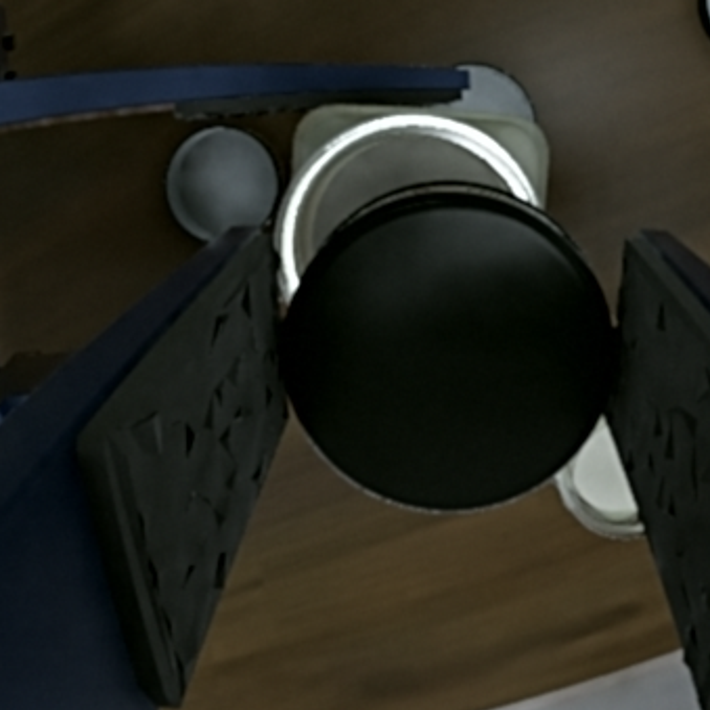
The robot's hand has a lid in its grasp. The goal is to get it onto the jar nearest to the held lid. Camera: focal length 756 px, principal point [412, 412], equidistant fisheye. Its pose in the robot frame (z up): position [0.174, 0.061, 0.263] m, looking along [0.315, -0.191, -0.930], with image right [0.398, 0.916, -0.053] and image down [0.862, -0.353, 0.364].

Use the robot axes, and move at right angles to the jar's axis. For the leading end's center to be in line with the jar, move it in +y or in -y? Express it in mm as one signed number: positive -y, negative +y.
+1
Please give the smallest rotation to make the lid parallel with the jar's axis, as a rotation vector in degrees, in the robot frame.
[0, 1, 0]
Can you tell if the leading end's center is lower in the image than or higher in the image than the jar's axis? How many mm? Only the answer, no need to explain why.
lower, 10 mm
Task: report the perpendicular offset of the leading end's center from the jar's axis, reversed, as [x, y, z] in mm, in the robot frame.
[-11.7, -0.9, 0.0]
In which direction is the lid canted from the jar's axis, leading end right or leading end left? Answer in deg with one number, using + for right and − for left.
0
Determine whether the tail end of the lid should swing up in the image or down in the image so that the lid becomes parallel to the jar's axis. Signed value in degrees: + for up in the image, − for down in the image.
-1
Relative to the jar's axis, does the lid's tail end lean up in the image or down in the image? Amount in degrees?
up, 1°
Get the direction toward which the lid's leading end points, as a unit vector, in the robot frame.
[0.02, 0.00, -1.00]
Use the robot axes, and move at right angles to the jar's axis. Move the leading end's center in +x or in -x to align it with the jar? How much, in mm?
-x, 12 mm
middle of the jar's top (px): [408, 255]
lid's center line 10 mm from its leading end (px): [448, 358]
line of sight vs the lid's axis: 15°
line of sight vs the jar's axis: 10°
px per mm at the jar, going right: 7.6
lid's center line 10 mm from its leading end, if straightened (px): [448, 359]
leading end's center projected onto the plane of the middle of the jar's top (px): [449, 331]
